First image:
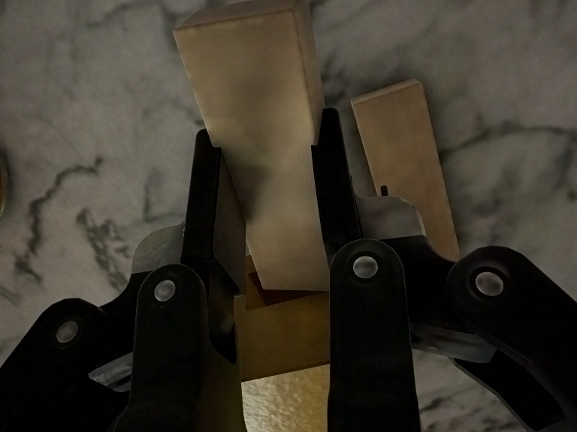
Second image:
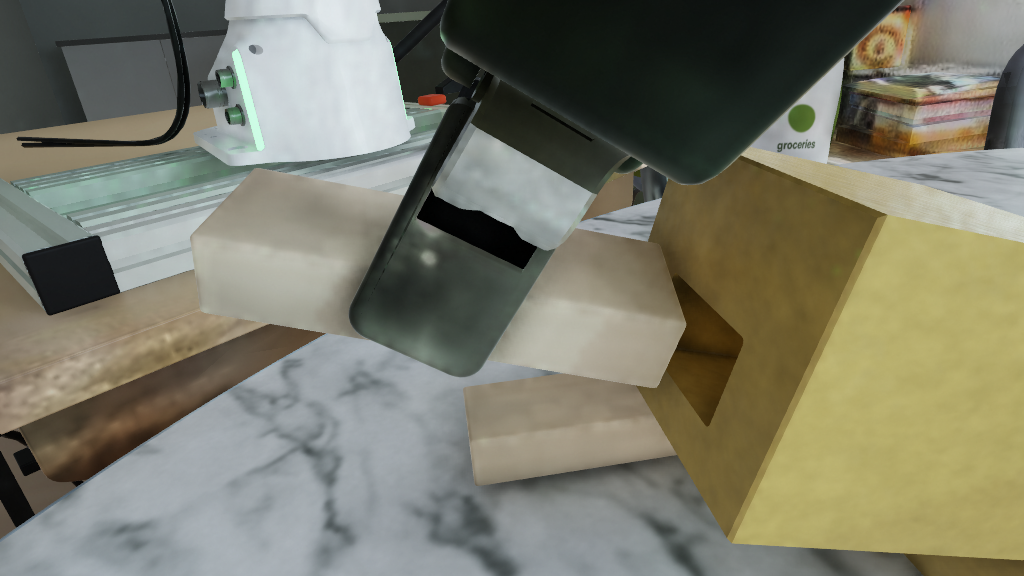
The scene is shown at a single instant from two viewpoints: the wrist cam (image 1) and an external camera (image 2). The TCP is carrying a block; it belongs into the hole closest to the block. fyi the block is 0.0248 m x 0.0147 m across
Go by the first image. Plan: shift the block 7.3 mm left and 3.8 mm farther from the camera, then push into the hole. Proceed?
No. Tilt the block's rear end 7.7° left, pivoting on its leading end. Twist it 12.9° counterclockwise, as seen from its rear end. Then make that move, and guide it straight in.
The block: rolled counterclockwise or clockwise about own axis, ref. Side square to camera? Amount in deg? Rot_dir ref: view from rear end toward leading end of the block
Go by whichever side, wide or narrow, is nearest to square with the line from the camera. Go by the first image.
clockwise, 20.4°
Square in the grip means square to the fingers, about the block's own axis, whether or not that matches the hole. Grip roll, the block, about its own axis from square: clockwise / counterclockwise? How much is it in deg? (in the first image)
clockwise, 11.0°
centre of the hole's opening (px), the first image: (284, 281)
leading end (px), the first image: (306, 273)
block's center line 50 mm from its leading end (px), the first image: (269, 124)
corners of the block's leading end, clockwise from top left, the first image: (273, 256), (350, 256), (344, 292), (262, 290)
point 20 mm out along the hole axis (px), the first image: (261, 237)
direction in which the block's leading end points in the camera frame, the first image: [0.20, 0.77, 0.60]
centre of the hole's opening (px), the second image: (689, 343)
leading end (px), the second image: (659, 312)
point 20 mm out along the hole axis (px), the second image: (577, 328)
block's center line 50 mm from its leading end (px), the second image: (379, 262)
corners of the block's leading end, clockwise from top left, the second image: (661, 242), (689, 324), (657, 391), (637, 303)
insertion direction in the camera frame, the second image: [0.97, 0.14, 0.21]
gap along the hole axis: 2.8 mm
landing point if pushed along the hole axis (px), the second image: (674, 314)
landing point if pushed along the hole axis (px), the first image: (309, 279)
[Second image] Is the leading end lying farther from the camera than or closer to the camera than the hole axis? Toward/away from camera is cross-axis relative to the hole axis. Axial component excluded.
farther
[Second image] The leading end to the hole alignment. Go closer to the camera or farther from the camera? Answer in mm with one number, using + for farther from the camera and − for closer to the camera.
-6.8
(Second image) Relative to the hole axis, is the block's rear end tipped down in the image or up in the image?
up
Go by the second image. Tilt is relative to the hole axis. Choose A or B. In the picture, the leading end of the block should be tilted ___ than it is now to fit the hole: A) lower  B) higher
B
